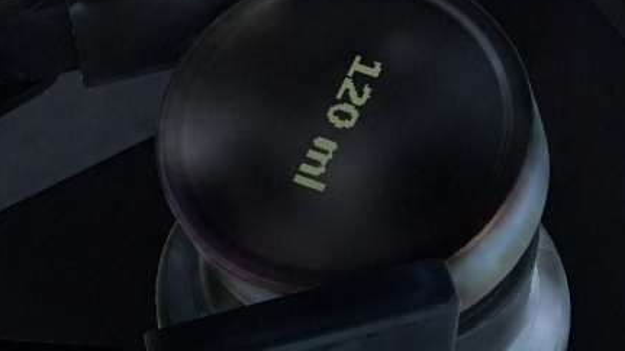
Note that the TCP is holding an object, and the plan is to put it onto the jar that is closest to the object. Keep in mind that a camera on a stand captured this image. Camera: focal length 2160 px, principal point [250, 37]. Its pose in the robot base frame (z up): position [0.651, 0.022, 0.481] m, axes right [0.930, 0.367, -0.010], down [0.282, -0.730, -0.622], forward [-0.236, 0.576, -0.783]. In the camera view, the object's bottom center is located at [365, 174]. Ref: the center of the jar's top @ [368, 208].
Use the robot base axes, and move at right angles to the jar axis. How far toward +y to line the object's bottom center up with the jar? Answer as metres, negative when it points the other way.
0.0006
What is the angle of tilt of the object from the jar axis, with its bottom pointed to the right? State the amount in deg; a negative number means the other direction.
13
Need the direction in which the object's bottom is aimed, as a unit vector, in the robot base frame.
[0.16, 0.25, -0.95]
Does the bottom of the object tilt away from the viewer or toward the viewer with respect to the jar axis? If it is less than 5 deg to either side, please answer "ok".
away
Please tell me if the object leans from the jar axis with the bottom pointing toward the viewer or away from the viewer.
away
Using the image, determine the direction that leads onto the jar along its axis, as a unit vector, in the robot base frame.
[0.00, 0.00, -1.00]
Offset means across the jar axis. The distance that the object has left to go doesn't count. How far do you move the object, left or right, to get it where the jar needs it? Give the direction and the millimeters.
0.7 mm right
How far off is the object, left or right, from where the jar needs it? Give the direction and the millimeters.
0.7 mm left
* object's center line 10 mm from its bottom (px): [349, 143]
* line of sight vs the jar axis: 34 deg
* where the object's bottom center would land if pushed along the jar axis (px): [363, 211]
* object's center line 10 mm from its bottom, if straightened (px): [367, 130]
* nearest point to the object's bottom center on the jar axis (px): [370, 172]
